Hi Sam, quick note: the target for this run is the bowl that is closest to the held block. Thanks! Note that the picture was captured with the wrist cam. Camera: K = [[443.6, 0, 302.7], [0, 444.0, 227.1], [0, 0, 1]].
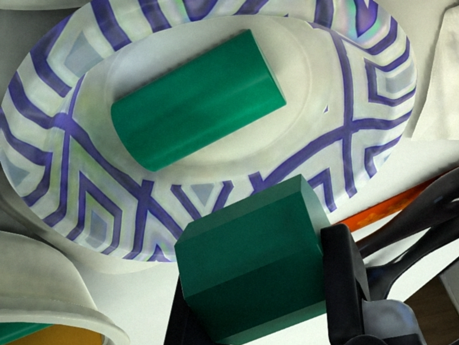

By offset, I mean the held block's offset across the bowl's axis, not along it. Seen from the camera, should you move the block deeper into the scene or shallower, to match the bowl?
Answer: Deeper
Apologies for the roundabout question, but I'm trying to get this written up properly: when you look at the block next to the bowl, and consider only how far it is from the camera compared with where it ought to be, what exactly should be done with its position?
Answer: Move it farther from the camera
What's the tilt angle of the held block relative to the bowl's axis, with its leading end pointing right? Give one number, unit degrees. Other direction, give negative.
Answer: +1
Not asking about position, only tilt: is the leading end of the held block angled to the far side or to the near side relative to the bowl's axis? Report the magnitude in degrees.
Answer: near side, 3°
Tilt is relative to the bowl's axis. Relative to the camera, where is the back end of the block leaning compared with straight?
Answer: Away from the camera
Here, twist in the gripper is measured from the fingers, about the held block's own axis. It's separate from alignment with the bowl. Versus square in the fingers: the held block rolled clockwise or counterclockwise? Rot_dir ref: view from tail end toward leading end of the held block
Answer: clockwise
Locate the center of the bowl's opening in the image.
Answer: (236, 163)
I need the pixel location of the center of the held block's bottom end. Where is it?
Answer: (253, 208)
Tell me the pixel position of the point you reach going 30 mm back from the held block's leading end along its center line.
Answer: (277, 293)
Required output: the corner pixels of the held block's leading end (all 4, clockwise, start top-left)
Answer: (184, 222), (299, 171), (317, 194), (214, 239)
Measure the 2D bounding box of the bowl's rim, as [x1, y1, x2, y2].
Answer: [46, 15, 392, 247]
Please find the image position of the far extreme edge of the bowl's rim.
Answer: (259, 235)
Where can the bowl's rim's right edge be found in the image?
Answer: (391, 119)
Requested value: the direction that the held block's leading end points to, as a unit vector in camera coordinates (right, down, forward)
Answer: [-0.29, -0.87, 0.39]
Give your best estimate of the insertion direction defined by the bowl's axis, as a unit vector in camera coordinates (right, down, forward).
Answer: [-0.30, -0.84, 0.44]
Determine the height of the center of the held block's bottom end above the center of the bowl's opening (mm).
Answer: 30.9 mm
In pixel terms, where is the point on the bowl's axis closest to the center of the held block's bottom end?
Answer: (257, 231)
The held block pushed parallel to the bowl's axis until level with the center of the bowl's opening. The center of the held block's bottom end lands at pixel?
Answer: (231, 136)
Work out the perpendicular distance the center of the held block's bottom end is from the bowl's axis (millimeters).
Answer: 16.1 mm
